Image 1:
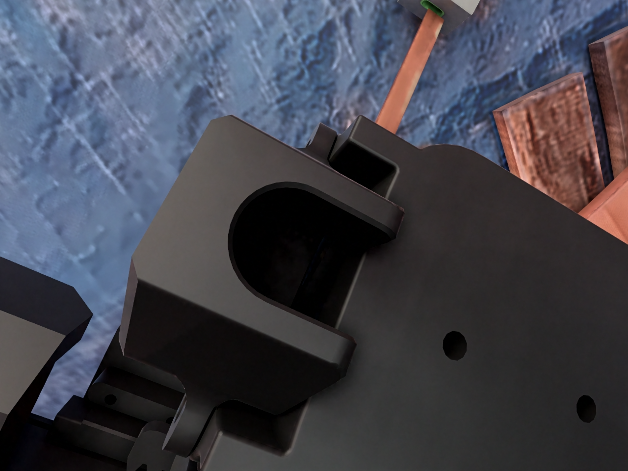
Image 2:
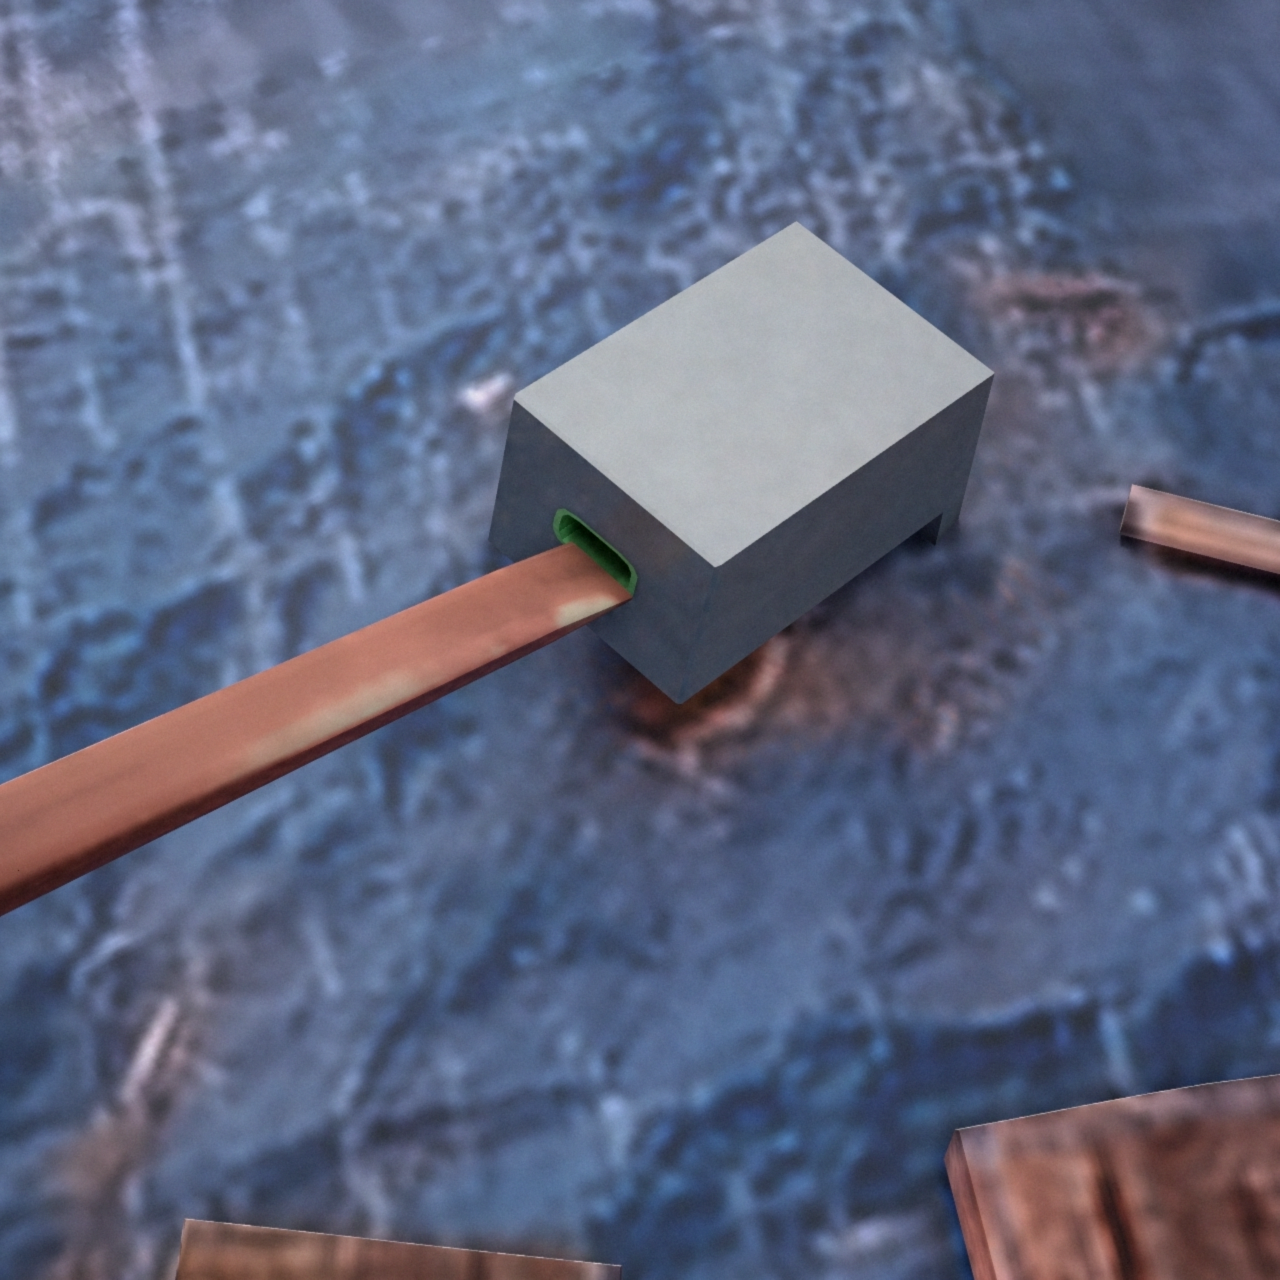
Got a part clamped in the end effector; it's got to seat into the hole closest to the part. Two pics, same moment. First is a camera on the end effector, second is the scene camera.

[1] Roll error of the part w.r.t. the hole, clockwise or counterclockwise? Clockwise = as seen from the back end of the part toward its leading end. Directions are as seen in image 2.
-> clockwise
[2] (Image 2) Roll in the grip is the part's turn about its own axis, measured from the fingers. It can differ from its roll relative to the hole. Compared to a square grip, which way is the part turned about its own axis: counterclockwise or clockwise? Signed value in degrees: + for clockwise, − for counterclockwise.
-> 2
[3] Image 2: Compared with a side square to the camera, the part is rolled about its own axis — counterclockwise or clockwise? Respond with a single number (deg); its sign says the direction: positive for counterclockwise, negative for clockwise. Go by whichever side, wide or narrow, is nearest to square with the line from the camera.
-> 31
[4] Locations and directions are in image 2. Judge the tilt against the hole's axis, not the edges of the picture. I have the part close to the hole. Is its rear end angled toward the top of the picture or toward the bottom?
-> Top
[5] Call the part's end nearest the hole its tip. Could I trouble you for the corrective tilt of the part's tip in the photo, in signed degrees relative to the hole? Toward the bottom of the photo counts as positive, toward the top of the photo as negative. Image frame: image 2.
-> -7°
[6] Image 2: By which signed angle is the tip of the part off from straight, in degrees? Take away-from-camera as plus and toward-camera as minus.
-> +13°
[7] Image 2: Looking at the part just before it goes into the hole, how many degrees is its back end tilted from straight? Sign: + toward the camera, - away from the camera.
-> +13°
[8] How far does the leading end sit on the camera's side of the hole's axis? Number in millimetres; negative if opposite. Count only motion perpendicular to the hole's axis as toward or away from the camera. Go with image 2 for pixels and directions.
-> 2.7
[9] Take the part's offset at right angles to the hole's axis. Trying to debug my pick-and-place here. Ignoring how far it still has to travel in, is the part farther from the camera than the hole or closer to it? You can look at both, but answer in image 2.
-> Closer
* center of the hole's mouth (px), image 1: (432, 8)
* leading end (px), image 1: (436, 14)
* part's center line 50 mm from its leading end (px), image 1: (400, 91)
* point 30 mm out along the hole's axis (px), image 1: (404, 59)
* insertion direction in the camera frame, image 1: [0.47, -0.88, -0.03]
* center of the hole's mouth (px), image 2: (594, 552)
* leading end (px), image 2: (601, 570)
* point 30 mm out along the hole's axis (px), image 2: (408, 677)
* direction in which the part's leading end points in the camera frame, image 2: [0.63, -0.31, 0.71]
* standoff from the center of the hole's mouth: 2.4 mm
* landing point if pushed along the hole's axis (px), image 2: (615, 561)
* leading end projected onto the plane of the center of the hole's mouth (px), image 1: (438, 10)
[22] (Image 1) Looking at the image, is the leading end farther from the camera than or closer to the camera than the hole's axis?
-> closer
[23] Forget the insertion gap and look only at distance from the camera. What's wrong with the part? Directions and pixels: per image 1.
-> Too close to the camera.
